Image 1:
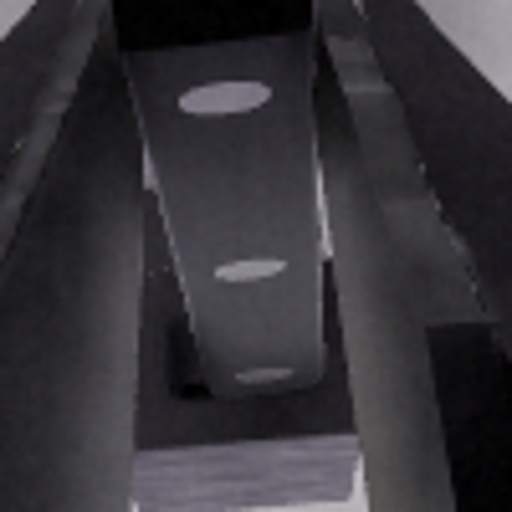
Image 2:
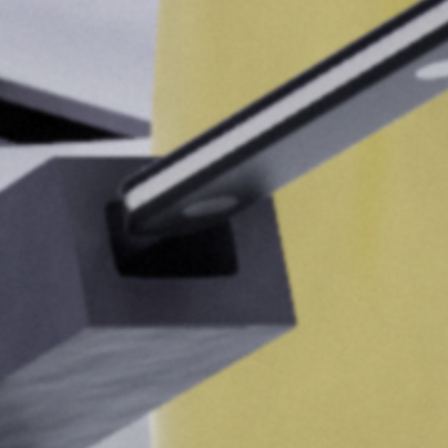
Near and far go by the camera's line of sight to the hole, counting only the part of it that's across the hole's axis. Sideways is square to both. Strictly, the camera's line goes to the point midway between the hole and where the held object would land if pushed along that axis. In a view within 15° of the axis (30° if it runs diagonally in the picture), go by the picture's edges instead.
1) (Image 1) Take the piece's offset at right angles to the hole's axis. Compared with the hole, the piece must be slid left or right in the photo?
Left
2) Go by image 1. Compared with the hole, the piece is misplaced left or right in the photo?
Right
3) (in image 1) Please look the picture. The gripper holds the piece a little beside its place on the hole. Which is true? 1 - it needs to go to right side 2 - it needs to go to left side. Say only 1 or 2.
2
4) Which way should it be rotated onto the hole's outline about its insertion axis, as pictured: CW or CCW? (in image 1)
CW
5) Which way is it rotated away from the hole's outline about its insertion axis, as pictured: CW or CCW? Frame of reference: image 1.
CCW
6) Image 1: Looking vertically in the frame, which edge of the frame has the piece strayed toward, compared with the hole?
The bottom edge
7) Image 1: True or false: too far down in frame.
True
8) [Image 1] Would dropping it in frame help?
No
